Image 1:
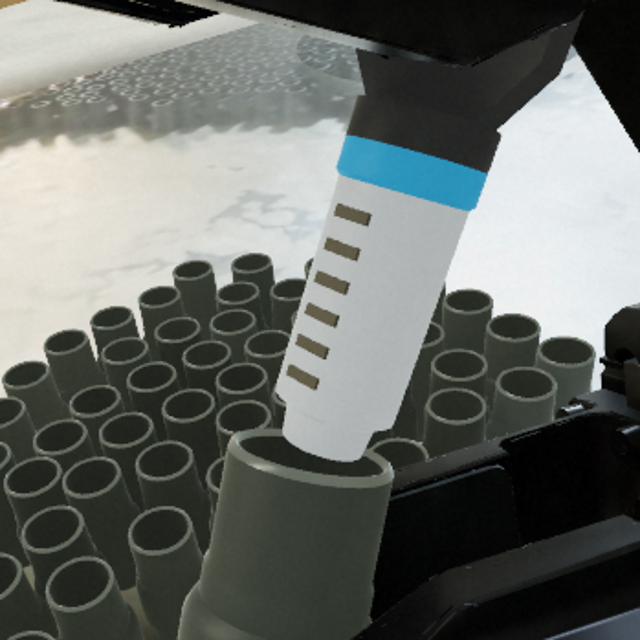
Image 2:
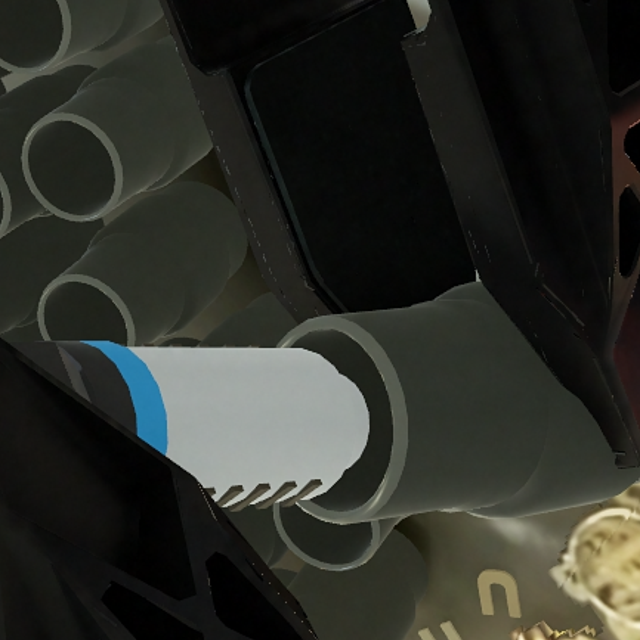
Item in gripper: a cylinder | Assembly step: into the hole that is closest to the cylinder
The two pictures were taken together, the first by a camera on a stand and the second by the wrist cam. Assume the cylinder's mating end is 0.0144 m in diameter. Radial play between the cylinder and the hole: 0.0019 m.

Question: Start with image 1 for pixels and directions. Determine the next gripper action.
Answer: Tilt the cylinder's tail end 6.9° left and 6.3° farther from the camera, pivoting on its leading end. Move the cylinder 2.4 mm farther from the camera. Then push it straight in.
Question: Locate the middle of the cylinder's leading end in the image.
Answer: (322, 442)
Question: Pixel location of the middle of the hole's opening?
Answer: (311, 451)
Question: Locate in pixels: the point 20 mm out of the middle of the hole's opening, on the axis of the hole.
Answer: (341, 291)
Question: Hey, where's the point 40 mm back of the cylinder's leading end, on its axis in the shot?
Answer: (435, 95)
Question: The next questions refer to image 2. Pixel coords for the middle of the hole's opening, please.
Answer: (325, 420)
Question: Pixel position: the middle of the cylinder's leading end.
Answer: (328, 422)
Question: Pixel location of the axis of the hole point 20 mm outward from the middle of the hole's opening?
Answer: (166, 441)
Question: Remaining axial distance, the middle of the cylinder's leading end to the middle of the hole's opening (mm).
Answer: 2.0 mm
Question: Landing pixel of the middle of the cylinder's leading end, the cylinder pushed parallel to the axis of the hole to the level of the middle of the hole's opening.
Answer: (343, 420)
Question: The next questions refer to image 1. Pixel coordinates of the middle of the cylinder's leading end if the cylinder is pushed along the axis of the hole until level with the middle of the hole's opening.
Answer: (319, 457)
